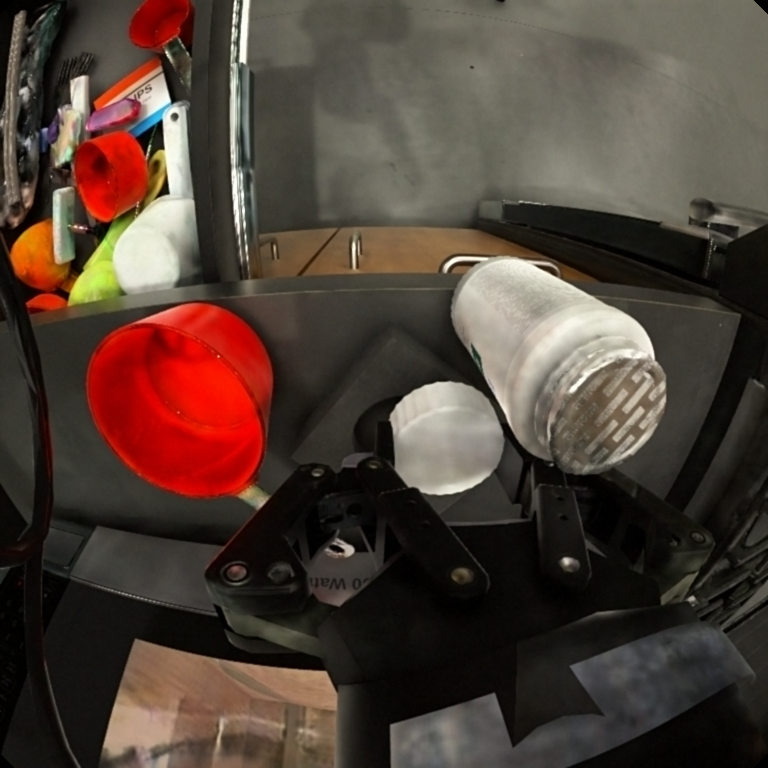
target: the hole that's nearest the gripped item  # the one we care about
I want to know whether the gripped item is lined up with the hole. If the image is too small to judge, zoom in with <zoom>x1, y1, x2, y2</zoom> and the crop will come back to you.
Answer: <zoom>240, 270, 540, 570</zoom>
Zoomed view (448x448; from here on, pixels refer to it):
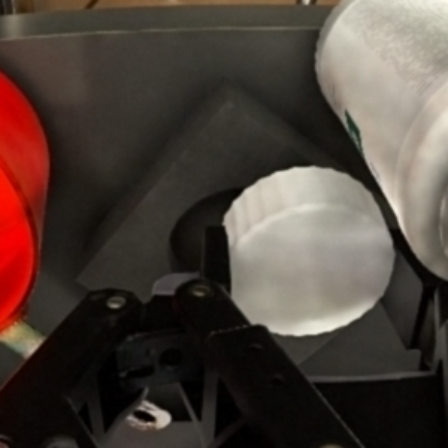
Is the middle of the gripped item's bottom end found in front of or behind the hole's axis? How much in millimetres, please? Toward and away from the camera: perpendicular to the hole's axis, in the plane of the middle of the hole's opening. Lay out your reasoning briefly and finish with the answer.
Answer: Leading end at (301, 237), hole at (243, 252)
Gap along the axis ≈ 12.8 mm
Pushed straight in, it lands at (295, 214)
Its miss has a component of 26.5 px toward the viewer
Scale that way ≈ 2.38 px/mm
Offset = 26.5 / 2.38 = 11.1 mm
=> in front, 11.1 mm
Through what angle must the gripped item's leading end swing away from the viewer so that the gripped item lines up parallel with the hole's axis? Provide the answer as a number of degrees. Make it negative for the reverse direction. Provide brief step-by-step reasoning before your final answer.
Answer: If it were straight, the gripped item would be seen about 38° from end-on
It's seen about 39° from end-on
Its rear end leans 39 - 38 = 1° away from the viewer, so its leading end points toward the viewer
=> 1
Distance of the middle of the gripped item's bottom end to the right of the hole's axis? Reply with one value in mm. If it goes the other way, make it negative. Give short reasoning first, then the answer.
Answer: Leading end at (301, 237), hole at (243, 252)
Gap along the axis ≈ 12.8 mm
Pushed straight in, it lands at (295, 214)
Its miss has a component of 57.8 px to the right
Scale that way ≈ 2.97 px/mm
Offset = 57.8 / 2.97 = 19.5 mm
=> 19.5
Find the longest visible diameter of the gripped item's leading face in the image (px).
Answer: 164 px
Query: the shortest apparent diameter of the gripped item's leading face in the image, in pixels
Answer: 128 px
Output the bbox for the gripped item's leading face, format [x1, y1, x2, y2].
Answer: [219, 165, 380, 297]
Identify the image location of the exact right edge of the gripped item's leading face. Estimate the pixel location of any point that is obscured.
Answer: (381, 220)
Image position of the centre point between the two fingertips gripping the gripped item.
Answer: (301, 251)
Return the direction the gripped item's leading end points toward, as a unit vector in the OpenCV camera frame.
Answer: [-0.02, -0.50, 0.86]
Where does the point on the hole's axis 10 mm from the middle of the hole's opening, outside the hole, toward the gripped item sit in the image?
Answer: (246, 271)
